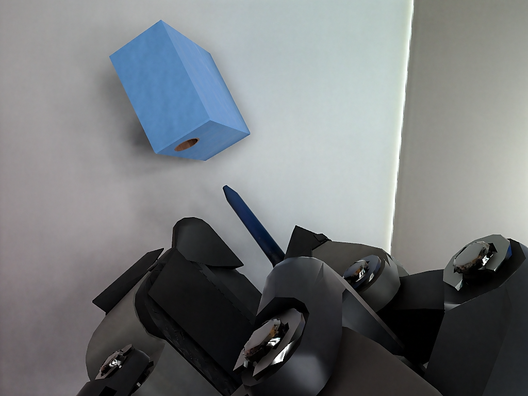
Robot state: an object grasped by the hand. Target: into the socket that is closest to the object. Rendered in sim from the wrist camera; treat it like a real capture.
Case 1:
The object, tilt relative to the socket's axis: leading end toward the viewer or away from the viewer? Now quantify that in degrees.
away, 10 degrees

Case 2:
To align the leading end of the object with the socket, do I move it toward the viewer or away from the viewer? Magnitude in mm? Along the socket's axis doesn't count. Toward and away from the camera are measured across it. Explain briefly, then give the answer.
Leading end at [224, 186], socket at [187, 144]
Gap along the axis ≈ 16.7 mm
Pushed straight in, it lands at [200, 137]
Its miss has a component of 0.2 px toward the viewer
Scale that way ≈ 0.97 px/mm
Offset = 0.2 / 0.97 = 0.2 mm
Answer: away, 0.2 mm

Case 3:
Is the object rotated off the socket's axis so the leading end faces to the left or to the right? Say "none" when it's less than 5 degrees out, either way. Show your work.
Leading end at [224, 186]
20 mm back along its center line: [264, 239]
If it were straight, that would be at [254, 247]
The difference has a component of 11.8 px to the right
At about 3.46 px/mm, that's 11.8 / 3.46 = 3.4 mm
Its tail end leans asin(3.4 / 20) = 10° that way, so its leading end points to the left
Answer: left
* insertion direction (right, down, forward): [-0.44, -0.89, 0.13]
